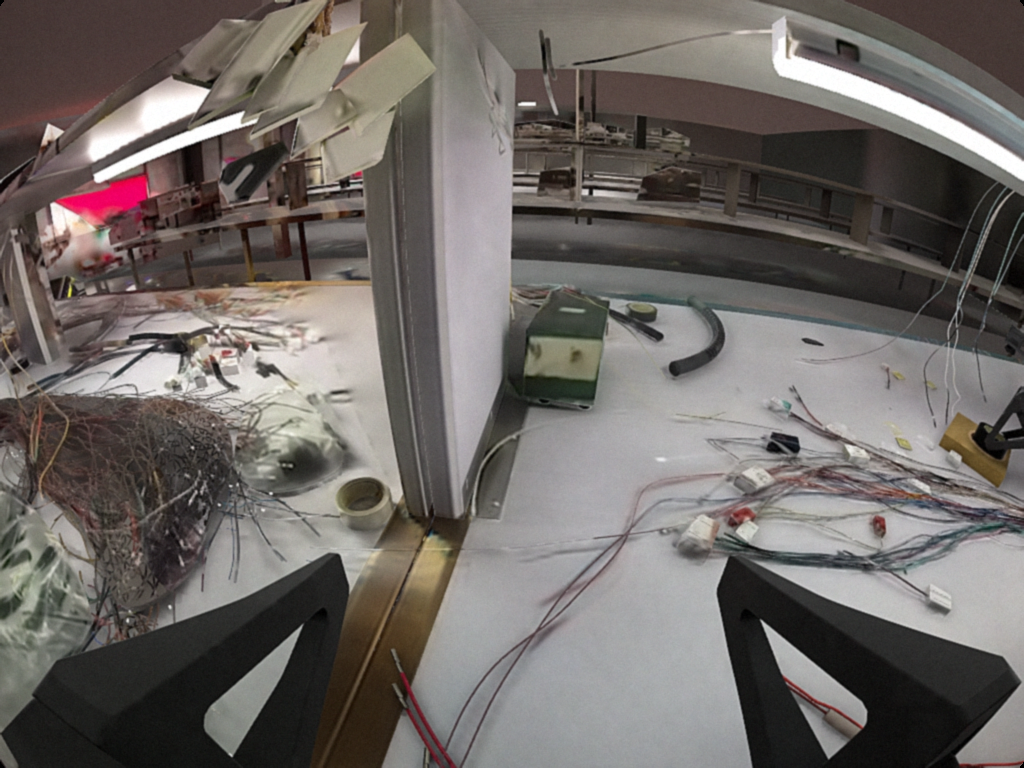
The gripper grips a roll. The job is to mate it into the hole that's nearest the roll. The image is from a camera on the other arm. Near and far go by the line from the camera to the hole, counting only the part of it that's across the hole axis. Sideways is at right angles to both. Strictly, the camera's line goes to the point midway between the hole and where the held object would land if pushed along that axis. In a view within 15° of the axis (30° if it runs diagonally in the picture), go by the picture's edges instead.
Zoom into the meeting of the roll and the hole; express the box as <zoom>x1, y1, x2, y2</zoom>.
<zoom>924, 390, 1024, 490</zoom>
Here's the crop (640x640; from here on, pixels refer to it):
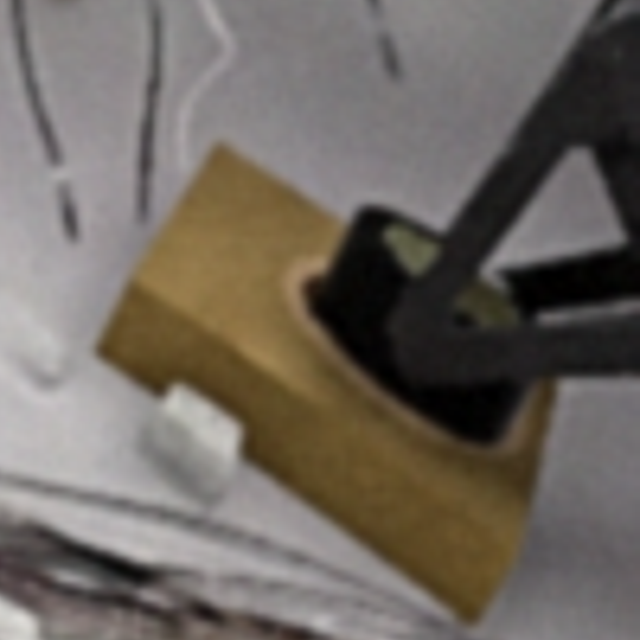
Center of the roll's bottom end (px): (409, 367)
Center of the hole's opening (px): (406, 353)
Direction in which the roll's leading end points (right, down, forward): [-0.08, 0.87, 0.48]
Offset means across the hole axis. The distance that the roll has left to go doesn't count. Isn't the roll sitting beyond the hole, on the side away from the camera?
No
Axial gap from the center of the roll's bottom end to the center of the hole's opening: 0.23 cm
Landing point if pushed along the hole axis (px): (404, 376)
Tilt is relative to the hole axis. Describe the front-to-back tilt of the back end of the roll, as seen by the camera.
Leaning away from the camera
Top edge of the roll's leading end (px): (312, 294)
